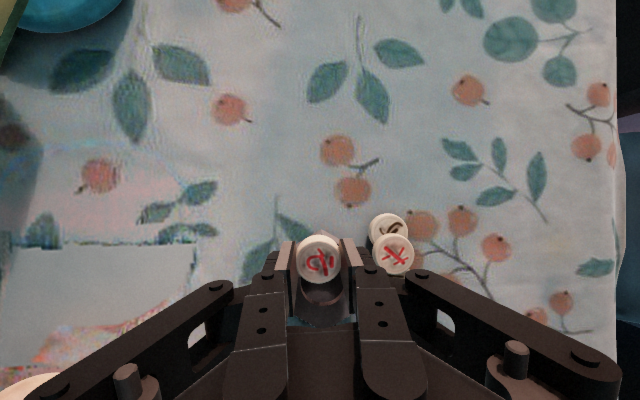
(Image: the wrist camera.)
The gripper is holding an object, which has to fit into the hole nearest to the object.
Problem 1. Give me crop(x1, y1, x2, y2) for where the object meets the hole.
crop(240, 130, 420, 310)
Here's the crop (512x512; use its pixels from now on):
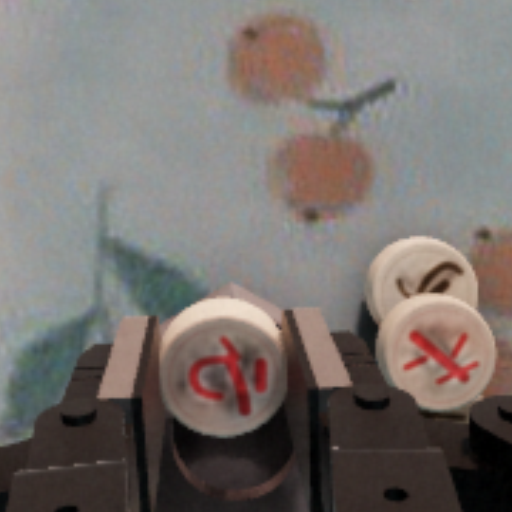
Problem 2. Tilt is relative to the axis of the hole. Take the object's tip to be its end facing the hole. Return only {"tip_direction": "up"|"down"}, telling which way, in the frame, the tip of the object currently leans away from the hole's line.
{"tip_direction": "up"}
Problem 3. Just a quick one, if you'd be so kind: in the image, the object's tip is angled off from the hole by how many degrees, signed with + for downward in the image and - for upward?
-12°
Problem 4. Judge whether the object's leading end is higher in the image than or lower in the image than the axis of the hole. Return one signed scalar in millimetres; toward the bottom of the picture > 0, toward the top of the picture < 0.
-17.3
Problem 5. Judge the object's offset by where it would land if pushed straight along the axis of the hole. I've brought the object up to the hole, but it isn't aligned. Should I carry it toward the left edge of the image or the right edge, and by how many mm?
The right edge, 2.7 mm
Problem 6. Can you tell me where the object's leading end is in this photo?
(222, 355)
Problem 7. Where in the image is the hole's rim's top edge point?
(235, 371)
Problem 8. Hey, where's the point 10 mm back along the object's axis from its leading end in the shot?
(223, 377)
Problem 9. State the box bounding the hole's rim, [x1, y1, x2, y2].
[171, 371, 300, 500]
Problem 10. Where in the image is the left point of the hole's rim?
(170, 436)
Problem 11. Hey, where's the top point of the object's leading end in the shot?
(222, 296)
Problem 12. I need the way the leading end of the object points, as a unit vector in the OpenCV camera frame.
[-0.02, -0.21, 0.98]
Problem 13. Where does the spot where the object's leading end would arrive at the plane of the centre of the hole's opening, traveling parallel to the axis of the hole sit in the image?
(222, 350)
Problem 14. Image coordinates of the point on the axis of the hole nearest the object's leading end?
(236, 444)
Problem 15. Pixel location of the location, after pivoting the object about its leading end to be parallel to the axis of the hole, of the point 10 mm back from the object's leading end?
(222, 366)
